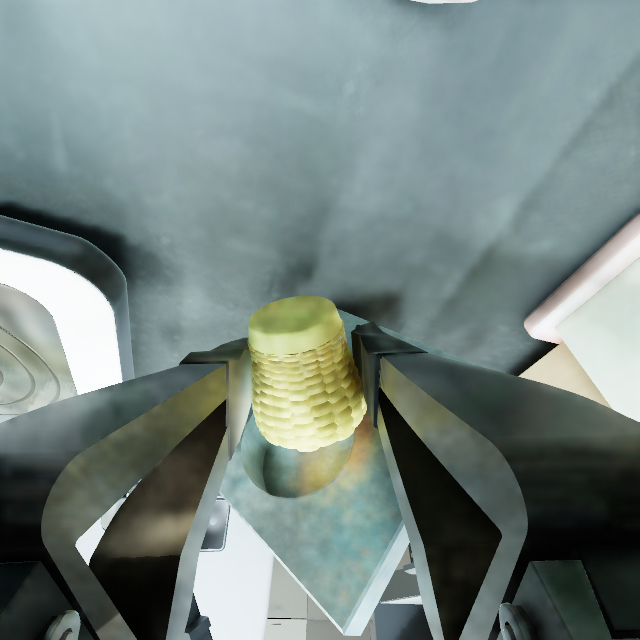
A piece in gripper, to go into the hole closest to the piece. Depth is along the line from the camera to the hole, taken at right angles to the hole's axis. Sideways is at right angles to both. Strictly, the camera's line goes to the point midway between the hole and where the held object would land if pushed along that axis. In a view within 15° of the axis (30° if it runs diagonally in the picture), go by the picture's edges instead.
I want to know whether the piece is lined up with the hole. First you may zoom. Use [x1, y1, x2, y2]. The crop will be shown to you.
[130, 240, 470, 580]
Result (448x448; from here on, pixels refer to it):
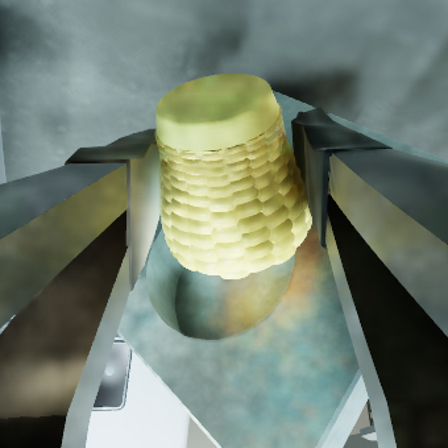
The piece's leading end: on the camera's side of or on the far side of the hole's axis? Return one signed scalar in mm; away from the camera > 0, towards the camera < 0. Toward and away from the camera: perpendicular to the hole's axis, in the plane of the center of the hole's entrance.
2
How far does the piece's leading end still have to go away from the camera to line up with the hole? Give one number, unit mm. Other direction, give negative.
-2
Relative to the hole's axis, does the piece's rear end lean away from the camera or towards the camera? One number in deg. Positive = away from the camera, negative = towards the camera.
15
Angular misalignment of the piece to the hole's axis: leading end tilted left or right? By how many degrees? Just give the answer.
Left, 12 degrees
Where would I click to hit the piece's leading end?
[239, 222]
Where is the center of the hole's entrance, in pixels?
[218, 255]
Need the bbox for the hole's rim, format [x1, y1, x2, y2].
[146, 190, 294, 339]
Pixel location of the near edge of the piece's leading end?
[274, 271]
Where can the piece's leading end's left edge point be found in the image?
[169, 250]
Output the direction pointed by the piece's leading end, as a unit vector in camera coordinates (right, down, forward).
[0.15, 0.89, 0.44]
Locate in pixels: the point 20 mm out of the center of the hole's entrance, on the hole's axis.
[195, 218]
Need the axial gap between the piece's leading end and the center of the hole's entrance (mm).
6 mm
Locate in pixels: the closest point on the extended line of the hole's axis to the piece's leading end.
[212, 245]
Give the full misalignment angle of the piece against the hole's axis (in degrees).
19 degrees
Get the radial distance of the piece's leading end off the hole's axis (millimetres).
9 mm
